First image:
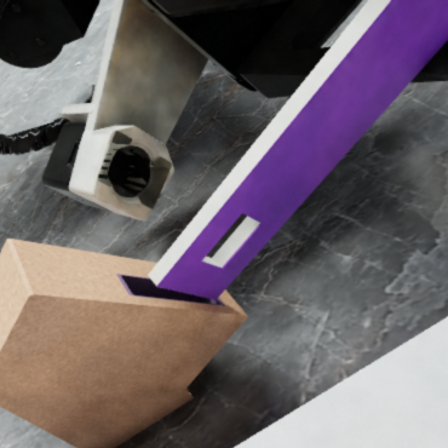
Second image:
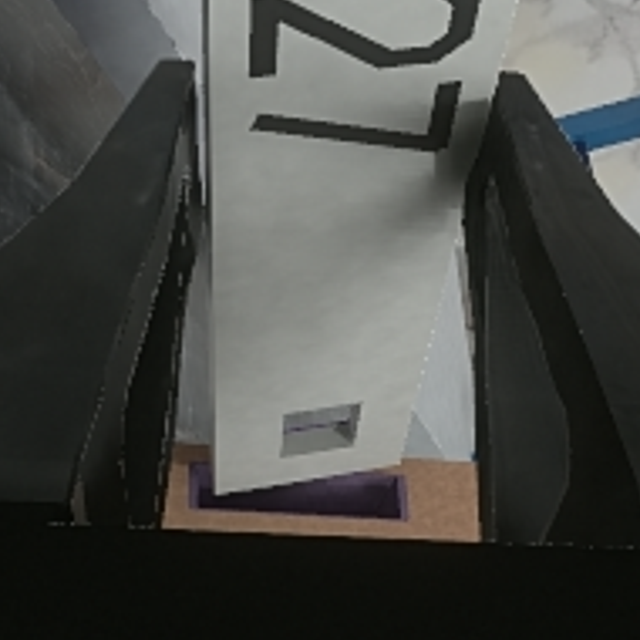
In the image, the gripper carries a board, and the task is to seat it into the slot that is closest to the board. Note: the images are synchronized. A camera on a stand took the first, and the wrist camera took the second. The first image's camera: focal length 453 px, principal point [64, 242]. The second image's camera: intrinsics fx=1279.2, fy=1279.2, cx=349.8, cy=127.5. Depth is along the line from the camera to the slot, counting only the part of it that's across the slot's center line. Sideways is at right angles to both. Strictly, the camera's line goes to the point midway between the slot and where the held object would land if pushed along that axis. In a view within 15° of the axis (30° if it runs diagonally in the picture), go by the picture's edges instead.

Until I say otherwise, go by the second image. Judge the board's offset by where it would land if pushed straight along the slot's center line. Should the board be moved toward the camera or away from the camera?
toward the camera
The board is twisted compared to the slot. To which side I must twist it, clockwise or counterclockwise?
Clockwise
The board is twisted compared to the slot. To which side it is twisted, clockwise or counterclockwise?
Counterclockwise
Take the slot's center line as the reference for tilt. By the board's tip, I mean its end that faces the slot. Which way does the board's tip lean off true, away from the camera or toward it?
Away
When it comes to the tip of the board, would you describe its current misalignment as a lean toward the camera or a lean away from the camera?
Away
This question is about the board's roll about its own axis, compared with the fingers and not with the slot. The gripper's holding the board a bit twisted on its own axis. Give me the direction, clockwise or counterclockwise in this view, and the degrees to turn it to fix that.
Clockwise, 12°
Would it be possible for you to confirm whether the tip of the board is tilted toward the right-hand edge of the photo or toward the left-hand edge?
It is tilted toward the right-hand edge.
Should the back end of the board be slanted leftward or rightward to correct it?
It should be slanted rightward.
